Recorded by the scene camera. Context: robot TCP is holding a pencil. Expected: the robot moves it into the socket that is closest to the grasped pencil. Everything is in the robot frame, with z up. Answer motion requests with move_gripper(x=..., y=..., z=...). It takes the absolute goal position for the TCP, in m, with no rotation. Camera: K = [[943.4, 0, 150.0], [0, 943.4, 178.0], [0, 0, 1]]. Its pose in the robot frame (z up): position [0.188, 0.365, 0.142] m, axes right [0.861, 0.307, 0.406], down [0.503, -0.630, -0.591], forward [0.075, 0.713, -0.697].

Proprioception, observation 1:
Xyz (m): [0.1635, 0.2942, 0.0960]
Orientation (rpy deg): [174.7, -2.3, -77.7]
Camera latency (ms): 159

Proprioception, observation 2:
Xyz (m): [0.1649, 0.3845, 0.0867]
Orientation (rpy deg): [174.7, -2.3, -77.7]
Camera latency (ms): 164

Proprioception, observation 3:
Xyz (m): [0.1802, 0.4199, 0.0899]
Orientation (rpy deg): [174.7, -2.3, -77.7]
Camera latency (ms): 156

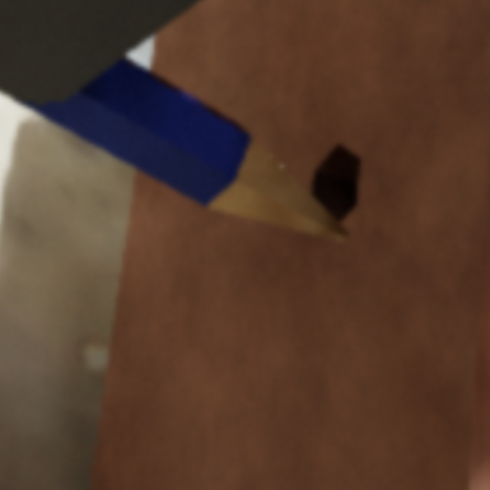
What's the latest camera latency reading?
156 ms
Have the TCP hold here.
move_gripper(x=0.1802, y=0.4199, z=0.0899)
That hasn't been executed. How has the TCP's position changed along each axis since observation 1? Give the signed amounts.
[0.0167, 0.1257, -0.0061]
